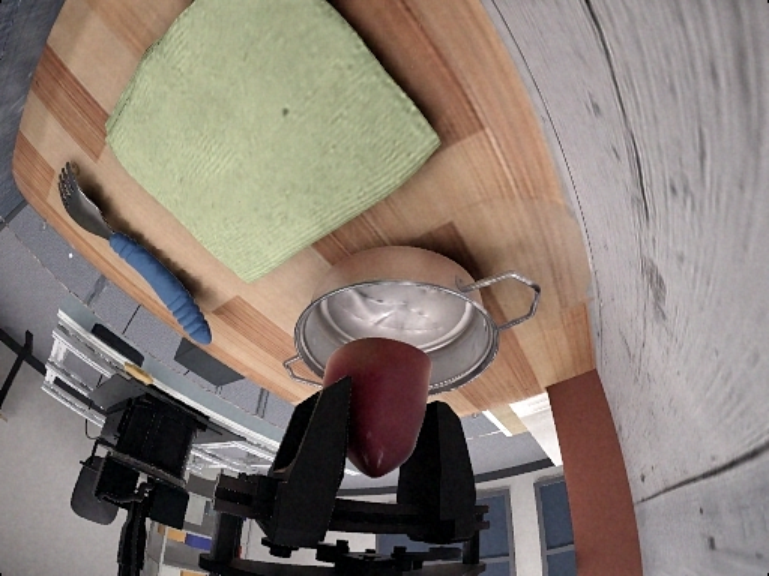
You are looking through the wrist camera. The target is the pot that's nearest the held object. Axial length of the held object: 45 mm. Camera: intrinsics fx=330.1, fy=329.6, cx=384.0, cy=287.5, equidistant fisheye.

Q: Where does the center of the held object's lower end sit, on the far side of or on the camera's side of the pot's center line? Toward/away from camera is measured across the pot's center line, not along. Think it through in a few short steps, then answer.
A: Leading end at x=378, y=367, pot at x=395, y=355
Gap along the axis ≈ 18.6 mm
Pushed straight in, it lands at x=380, y=329
Its miss has a component of 25.9 px towards the camera
Scale that way ≈ 1.27 px/mm
Offset = 25.9 / 1.27 = 20.4 mm
So: camera's side
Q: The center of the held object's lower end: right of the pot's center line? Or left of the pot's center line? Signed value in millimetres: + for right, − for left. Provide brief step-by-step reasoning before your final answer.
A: Leading end at x=378, y=367, pot at x=395, y=355
Gap along the axis ≈ 18.6 mm
Pushed straight in, it lands at x=380, y=329
Its miss has a component of 15.8 px left
Scale that way ≈ 2.24 px/mm
Offset = 15.8 / 2.24 = 7.1 mm
So: -7.1
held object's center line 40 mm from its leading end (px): x=376, y=467
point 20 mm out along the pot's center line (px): x=394, y=393
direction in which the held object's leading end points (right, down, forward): [0.01, -0.71, 0.70]
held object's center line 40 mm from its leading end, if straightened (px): x=374, y=467
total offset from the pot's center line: 21.5 mm
